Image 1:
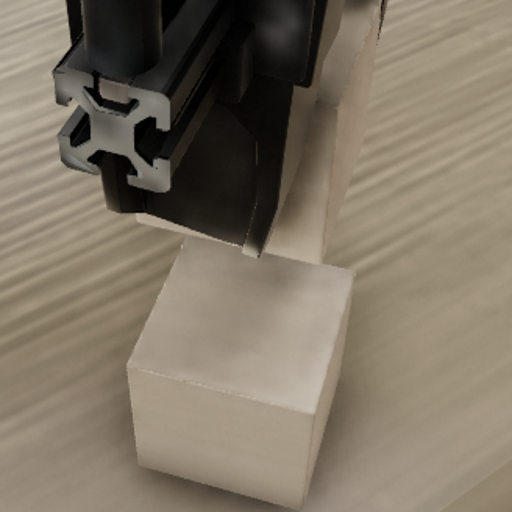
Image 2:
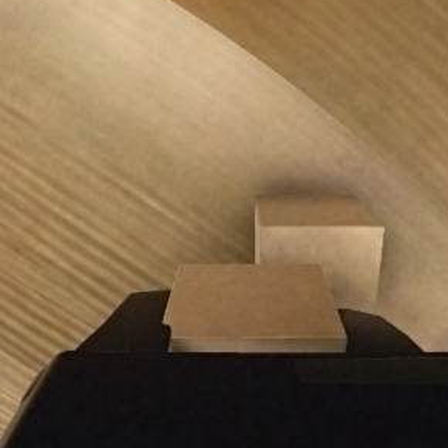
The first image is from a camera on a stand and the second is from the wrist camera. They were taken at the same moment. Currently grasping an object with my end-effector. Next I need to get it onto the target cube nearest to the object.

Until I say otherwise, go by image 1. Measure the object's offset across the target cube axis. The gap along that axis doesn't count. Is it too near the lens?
No
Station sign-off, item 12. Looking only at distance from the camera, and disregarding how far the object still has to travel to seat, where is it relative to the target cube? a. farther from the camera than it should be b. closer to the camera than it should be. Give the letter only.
a
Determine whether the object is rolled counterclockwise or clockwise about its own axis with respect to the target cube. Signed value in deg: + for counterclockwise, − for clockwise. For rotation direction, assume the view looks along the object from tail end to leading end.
-1
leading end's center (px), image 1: [254, 182]
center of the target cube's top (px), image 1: [246, 315]
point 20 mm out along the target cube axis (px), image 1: [249, 222]
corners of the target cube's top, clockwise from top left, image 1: [187, 231], [357, 269], [315, 415], [124, 365]
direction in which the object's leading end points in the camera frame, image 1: [0.00, 0.69, 0.72]
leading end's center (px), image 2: [249, 324]
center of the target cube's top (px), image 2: [320, 284]
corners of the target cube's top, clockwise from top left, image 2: [258, 226], [385, 226], [372, 335], [259, 338]
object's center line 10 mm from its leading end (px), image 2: [250, 350]
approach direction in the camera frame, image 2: [-0.02, -0.50, 0.87]
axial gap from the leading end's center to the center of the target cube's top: 11.5 mm
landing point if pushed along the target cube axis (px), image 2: [248, 300]
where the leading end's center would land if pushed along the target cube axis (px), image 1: [252, 234]
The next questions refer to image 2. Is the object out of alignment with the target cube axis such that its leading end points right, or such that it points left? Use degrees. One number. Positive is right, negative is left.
0
